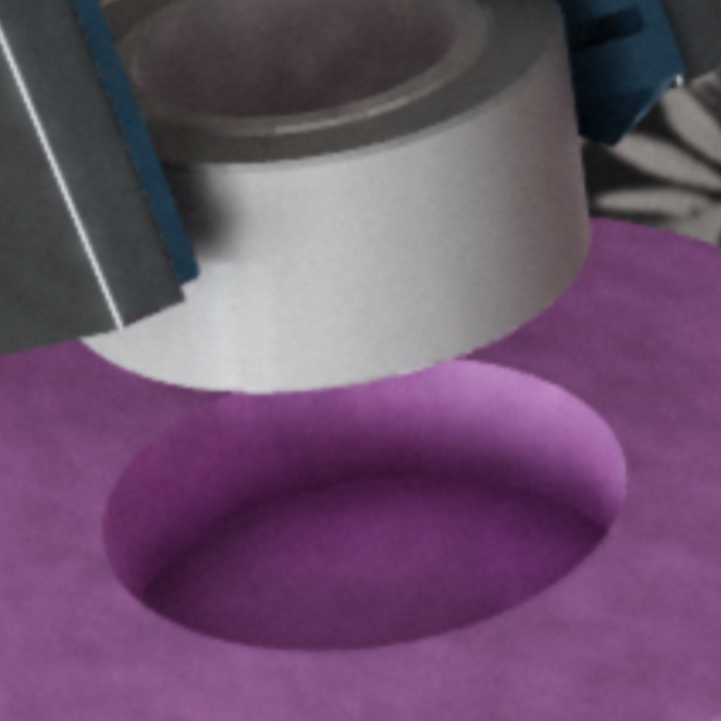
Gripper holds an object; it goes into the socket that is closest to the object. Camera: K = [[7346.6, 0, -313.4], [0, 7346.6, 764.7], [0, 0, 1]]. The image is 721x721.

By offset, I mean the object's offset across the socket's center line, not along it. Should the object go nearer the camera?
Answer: Yes
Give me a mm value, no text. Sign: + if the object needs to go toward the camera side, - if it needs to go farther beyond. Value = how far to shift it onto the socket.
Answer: 2
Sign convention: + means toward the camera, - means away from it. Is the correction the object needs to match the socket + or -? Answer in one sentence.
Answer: The correction is +.
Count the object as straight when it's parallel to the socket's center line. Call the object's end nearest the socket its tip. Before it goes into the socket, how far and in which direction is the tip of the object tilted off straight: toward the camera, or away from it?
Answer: 6° toward the camera
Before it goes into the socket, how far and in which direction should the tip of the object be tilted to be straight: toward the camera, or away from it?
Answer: 6° away from the camera
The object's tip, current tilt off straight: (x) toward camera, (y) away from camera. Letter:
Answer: x
